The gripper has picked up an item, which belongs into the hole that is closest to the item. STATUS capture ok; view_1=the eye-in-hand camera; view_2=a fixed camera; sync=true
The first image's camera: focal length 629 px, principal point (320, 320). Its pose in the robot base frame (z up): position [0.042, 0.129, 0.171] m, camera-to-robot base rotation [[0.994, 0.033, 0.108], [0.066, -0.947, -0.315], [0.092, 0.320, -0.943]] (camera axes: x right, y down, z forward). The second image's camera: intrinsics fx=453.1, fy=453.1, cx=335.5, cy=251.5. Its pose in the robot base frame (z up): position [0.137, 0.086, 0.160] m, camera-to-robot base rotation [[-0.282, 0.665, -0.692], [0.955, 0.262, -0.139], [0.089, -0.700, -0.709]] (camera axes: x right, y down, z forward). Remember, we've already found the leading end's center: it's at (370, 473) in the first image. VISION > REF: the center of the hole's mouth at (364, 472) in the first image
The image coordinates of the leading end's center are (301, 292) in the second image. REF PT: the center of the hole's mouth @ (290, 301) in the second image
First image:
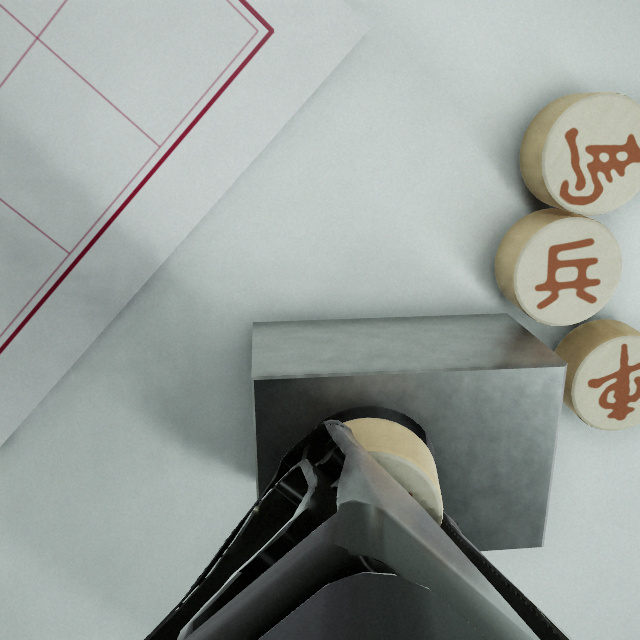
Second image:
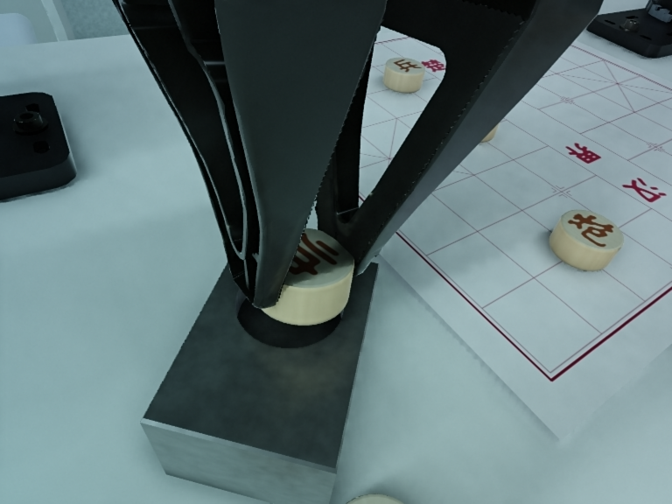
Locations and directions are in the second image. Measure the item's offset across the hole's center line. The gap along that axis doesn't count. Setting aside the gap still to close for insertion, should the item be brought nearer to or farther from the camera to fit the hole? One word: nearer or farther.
farther

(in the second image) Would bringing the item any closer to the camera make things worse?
Yes

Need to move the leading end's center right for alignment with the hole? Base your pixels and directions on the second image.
no

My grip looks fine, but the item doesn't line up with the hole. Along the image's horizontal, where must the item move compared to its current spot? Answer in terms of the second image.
To the left of it.

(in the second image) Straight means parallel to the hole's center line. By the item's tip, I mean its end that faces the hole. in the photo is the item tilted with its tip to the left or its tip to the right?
left

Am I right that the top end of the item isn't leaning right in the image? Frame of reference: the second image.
No

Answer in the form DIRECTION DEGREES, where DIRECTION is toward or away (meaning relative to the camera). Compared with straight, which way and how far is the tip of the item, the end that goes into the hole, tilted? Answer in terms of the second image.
toward 9
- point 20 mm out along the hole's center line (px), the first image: (383, 536)
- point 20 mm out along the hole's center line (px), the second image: (291, 249)
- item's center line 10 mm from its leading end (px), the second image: (303, 262)
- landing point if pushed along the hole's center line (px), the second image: (300, 304)
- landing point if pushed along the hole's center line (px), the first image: (366, 459)

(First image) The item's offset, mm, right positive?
1.0 mm
